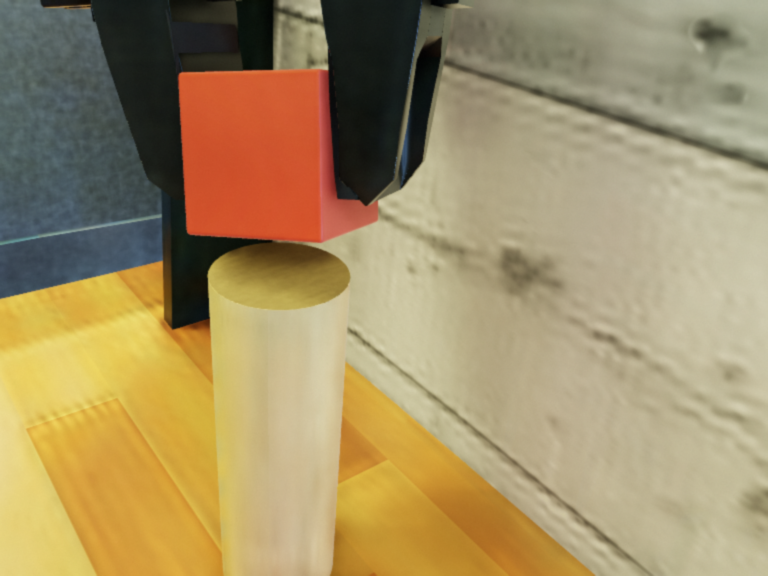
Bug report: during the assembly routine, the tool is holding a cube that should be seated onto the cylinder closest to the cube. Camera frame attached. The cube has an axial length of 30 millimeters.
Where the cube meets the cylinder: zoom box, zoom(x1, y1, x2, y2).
zoom(90, 0, 470, 380)
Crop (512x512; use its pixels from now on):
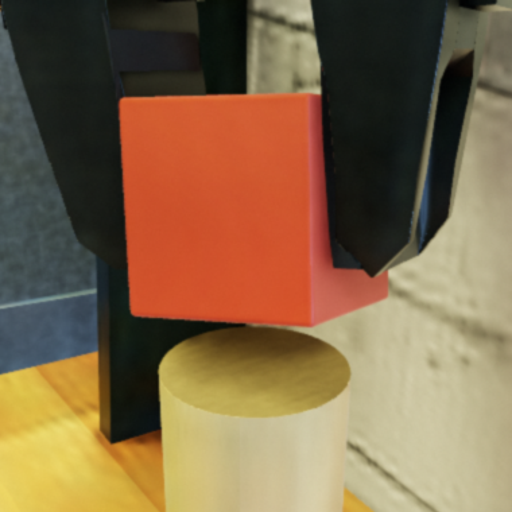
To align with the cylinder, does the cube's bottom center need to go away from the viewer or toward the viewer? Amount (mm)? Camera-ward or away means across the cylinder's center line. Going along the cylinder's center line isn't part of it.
4.8 mm toward
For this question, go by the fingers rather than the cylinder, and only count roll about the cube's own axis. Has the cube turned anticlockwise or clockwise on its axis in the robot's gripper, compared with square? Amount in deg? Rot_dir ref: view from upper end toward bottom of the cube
3° clockwise
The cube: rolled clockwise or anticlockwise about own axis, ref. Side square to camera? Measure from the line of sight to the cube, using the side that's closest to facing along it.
Clockwise
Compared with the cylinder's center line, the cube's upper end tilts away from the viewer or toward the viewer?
Away
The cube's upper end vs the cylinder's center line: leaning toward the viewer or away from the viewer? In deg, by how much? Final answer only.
16° away
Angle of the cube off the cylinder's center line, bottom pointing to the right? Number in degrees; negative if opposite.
+2
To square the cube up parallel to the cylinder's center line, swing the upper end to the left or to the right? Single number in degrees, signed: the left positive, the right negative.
-2
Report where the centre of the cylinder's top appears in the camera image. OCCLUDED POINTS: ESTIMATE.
(256, 368)
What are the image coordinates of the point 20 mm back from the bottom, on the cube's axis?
(262, 174)
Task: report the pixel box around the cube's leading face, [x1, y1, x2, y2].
[128, 291, 389, 328]
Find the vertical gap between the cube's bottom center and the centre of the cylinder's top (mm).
8.0
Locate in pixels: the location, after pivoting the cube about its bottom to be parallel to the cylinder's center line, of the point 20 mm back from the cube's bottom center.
(268, 180)
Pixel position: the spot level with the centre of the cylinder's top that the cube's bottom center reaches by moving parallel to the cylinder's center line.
(266, 353)
